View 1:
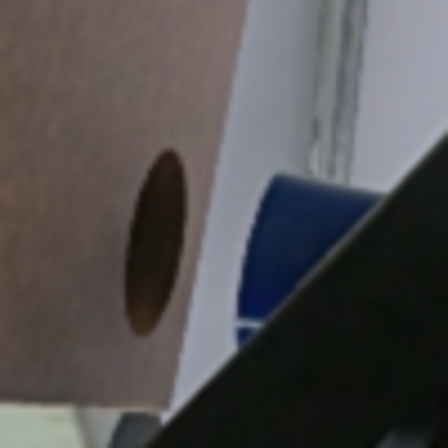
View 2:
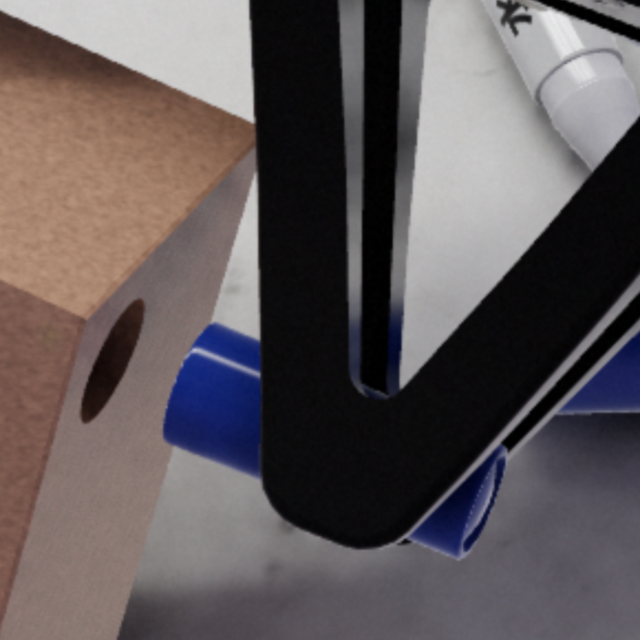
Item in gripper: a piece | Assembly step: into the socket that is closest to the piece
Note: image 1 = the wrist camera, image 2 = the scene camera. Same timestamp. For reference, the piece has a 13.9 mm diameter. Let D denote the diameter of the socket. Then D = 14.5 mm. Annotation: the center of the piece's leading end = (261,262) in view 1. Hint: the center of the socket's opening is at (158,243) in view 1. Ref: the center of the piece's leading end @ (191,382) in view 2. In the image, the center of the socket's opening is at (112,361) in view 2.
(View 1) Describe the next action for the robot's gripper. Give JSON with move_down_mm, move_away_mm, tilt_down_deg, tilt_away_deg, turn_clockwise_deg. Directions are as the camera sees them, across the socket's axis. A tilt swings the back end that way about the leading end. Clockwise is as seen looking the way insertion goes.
{"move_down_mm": -0.3, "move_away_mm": 1.8, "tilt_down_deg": -3, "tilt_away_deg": 0, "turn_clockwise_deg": 0}
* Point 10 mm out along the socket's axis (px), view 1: (287,262)
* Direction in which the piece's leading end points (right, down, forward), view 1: [-0.98, -0.19, 0.06]
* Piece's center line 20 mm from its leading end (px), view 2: (361,453)
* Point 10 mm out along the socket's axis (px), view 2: (196,399)
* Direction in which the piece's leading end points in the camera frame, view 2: [-0.90, -0.36, 0.24]
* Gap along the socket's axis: 8 mm
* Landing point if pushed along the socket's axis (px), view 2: (120,349)
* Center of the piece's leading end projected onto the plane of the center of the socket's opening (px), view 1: (150,246)

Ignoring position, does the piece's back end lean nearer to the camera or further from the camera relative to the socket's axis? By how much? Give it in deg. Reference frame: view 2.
2° nearer

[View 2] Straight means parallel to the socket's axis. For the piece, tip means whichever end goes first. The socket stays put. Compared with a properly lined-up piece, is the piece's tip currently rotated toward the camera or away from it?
The tip is rotated 2° away from the camera.
